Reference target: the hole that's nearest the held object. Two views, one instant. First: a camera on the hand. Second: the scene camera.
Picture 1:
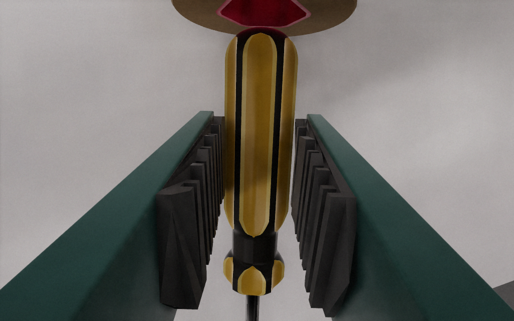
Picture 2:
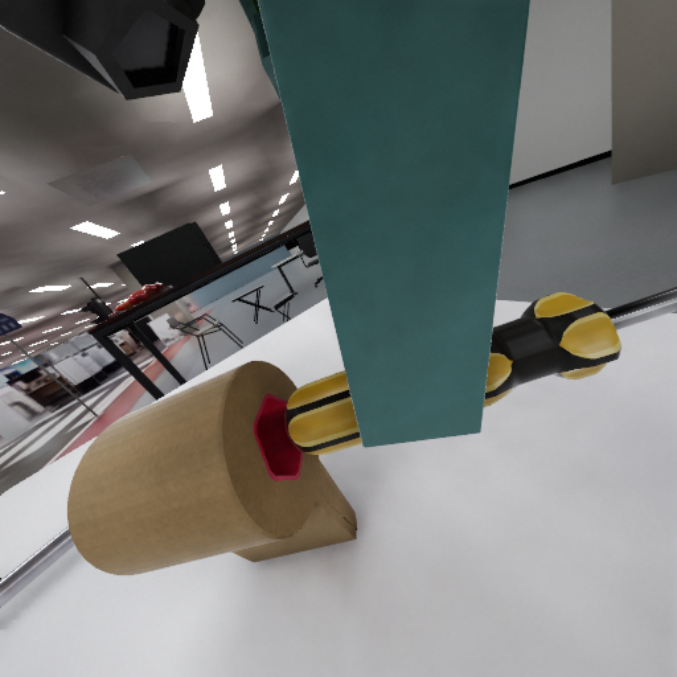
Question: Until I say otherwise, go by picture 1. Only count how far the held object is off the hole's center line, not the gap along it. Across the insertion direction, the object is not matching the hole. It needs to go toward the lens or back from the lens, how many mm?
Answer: Back from the lens, 2.1 mm.
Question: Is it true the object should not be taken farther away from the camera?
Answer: No
